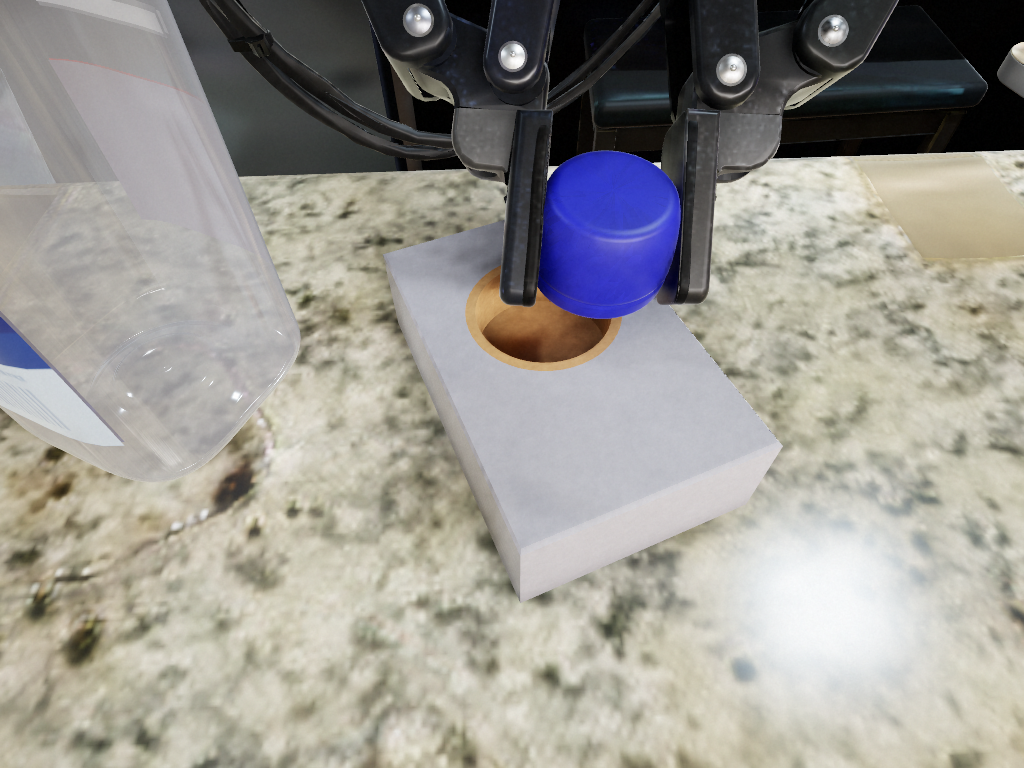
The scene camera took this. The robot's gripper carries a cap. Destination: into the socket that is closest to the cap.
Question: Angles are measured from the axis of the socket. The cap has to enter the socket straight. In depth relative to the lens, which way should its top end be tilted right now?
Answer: Away from the lens
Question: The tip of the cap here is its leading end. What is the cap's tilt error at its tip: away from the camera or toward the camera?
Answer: The tip is off by 6° away from the camera.
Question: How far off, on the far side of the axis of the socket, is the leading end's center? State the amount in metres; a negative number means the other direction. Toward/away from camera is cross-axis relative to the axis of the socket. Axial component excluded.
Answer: +0.004
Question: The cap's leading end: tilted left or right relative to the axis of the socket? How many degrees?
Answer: left, 2 degrees
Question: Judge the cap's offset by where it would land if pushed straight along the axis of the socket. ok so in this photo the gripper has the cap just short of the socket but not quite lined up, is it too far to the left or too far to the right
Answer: too far to the right
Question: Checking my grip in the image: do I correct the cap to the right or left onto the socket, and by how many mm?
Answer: Left, 11 mm
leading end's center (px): [596, 270]
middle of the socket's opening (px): [543, 309]
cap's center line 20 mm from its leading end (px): [609, 204]
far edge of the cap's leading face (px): [599, 223]
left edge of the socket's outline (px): [475, 304]
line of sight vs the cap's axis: 42 degrees
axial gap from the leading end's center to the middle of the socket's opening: 0.010 m
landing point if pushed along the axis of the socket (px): [591, 302]
